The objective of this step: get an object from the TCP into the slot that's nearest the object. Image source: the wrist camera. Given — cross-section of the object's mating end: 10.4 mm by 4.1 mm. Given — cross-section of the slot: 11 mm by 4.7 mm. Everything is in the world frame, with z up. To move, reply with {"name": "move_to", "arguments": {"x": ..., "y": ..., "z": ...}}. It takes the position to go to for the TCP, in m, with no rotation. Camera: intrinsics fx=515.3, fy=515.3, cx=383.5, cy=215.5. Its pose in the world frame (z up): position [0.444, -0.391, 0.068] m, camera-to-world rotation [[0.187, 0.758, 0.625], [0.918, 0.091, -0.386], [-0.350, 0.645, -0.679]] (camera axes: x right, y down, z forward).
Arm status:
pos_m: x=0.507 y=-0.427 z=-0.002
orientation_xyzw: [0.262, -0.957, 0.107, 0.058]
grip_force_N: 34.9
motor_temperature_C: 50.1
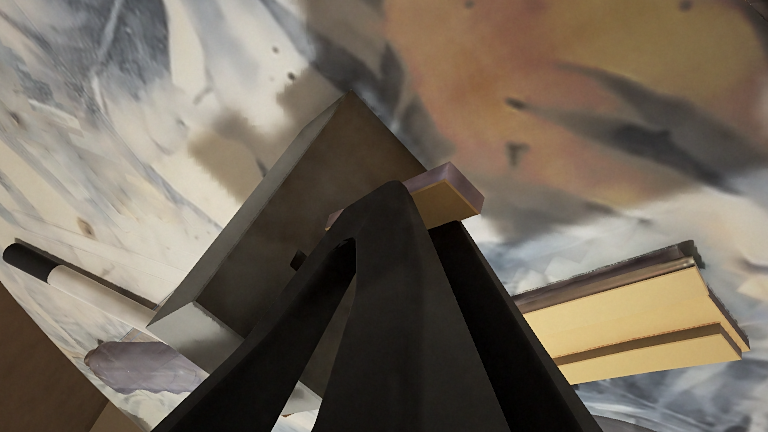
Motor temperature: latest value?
50.1 C

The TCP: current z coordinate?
-0.002
